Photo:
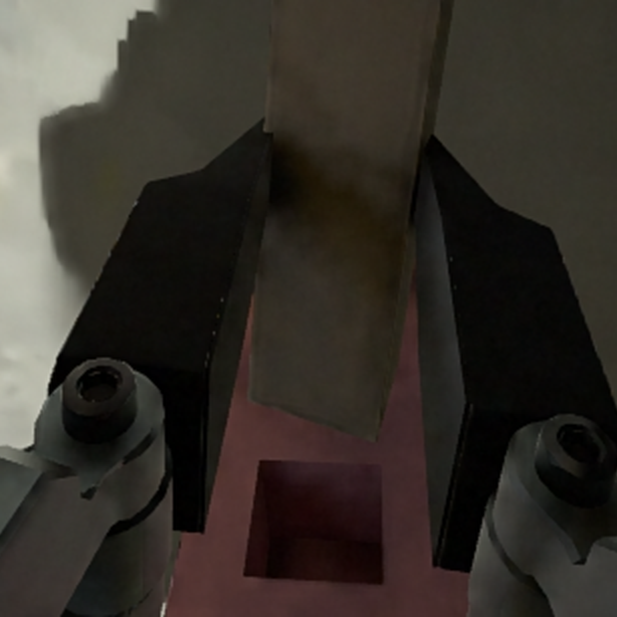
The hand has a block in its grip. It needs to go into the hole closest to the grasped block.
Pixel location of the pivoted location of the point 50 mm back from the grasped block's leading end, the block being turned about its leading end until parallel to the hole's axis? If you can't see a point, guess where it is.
(311, 149)
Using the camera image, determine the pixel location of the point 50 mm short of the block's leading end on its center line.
(353, 128)
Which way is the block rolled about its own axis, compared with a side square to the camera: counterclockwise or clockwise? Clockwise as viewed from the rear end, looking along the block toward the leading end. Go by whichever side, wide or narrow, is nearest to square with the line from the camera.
Clockwise
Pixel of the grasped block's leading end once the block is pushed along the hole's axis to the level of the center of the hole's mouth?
(334, 499)
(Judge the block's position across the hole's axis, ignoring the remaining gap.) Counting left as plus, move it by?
4 mm
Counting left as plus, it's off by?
-4 mm
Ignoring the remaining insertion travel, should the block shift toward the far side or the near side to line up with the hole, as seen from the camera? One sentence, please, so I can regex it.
It should shift toward the near side.
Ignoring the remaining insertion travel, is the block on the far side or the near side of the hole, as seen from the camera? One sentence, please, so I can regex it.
It is on the far side.
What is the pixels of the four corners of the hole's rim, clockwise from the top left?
(259, 459), (381, 464), (383, 584), (242, 577)
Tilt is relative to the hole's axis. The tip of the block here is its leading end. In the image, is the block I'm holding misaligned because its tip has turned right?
No
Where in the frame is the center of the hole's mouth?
(316, 517)
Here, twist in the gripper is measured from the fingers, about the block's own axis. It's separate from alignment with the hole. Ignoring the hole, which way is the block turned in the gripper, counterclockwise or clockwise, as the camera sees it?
It's turned clockwise in the gripper.
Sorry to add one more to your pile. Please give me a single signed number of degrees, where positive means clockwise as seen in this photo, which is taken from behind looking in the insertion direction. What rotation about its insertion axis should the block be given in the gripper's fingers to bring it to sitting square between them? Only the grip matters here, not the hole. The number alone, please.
-13.3
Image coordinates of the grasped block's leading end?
(326, 380)
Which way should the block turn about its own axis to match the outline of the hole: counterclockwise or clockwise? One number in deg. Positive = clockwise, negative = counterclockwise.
-13.6
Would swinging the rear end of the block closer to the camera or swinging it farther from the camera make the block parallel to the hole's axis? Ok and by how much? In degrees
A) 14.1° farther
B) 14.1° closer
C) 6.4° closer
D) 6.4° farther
C
